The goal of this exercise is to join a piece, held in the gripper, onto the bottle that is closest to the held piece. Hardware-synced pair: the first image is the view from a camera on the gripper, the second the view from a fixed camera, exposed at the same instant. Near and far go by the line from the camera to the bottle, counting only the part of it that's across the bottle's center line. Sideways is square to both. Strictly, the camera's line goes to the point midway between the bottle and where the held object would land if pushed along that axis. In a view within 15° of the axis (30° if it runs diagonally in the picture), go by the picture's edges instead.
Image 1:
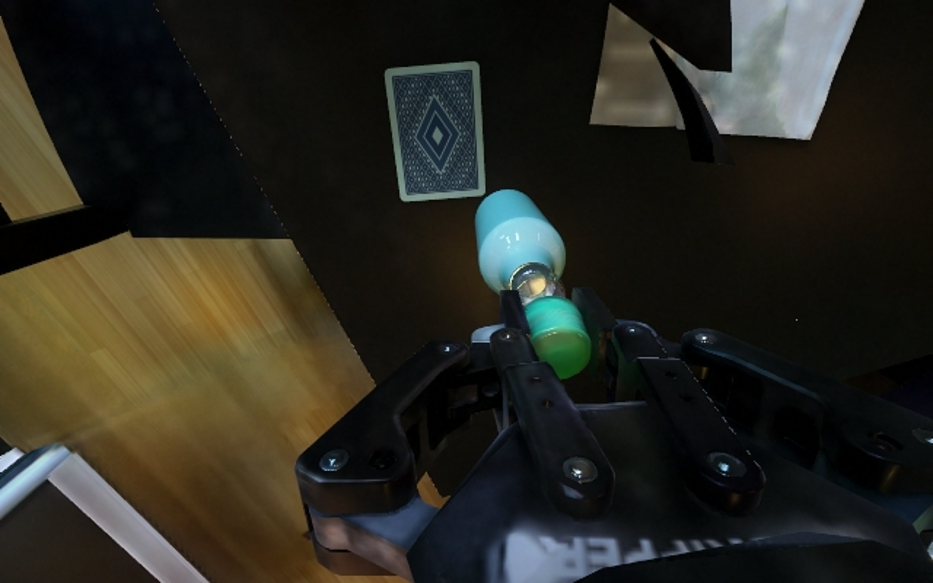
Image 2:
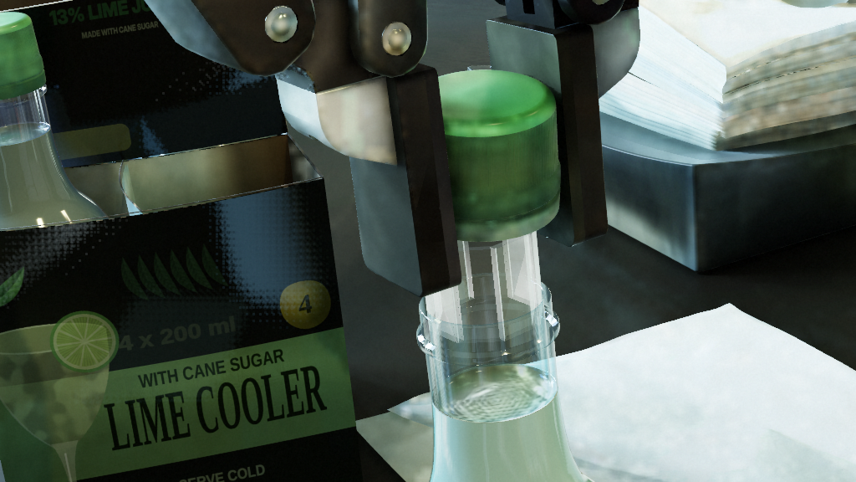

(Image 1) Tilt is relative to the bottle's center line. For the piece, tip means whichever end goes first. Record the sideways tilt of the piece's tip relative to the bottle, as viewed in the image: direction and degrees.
Right, 3°
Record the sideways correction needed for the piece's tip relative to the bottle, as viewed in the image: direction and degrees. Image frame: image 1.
Left, 3°
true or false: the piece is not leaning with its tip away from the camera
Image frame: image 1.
true
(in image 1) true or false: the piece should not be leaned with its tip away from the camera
false
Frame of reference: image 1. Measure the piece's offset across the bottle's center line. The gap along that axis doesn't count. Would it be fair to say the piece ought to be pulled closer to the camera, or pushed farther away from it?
pulled
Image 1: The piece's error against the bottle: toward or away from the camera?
Away
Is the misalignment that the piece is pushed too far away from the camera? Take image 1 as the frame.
Yes
